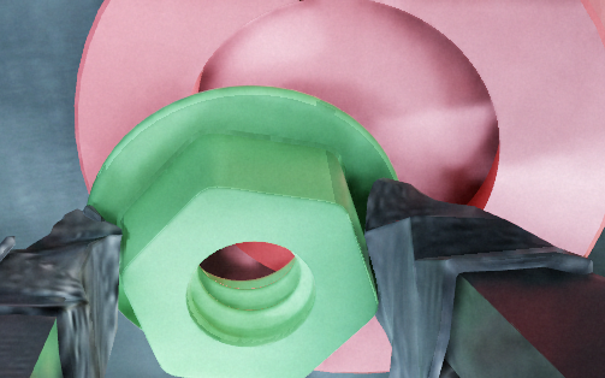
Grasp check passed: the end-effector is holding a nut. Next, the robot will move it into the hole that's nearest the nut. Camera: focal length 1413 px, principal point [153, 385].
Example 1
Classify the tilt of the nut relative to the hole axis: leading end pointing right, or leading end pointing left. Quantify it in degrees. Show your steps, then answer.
Leading end at [243, 224]
10 mm back along its center line: [249, 277]
If it were straight, that would be at [226, 271]
The difference has a component of 23.4 px right
At about 9.7 px/mm, that's 23.4 / 9.7 = 2.4 mm
Its tail end leans asin(2.4 / 10) = 14° that way, so its leading end points left
So: left, 14°
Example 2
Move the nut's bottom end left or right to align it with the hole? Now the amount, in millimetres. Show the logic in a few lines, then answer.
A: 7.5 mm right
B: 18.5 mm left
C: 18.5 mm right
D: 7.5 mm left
Leading end at [243, 224], hole at [337, 150]
Gap along the axis ≈ 13.0 mm
Pushed straight in, it lands at [262, 169]
Its miss has a component of 65.8 px left
Scale that way ≈ 8.73 px/mm
Offset = 65.8 / 8.73 = 7.5 mm
So: A
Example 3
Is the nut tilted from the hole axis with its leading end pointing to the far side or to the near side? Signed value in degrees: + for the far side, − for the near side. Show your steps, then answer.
Leading end at [243, 224]
10 mm back along its center line: [249, 277]
If it were straight, that would be at [226, 271]
The difference has a component of 0.9 px to the far side
At about 8.2 px/mm, that's 0.9 / 8.2 = 0.1 mm
Its tail end leans asin(0.1 / 10) = 1° that way, so its leading end points to the near side
So: -1
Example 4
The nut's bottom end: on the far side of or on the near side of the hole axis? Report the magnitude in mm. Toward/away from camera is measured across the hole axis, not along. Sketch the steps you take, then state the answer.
Leading end at [243, 224], hole at [337, 150]
Gap along the axis ≈ 13.0 mm
Pushed straight in, it lands at [262, 169]
Its miss has a component of 40.0 px to the far side
Scale that way ≈ 7.86 px/mm
Offset = 40.0 / 7.86 = 5.1 mm
So: far side, 5.1 mm
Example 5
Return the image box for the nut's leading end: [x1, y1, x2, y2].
[85, 81, 402, 348]
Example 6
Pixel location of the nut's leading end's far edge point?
[206, 346]
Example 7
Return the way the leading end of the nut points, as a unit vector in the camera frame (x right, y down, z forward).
[-0.01, -0.64, 0.77]
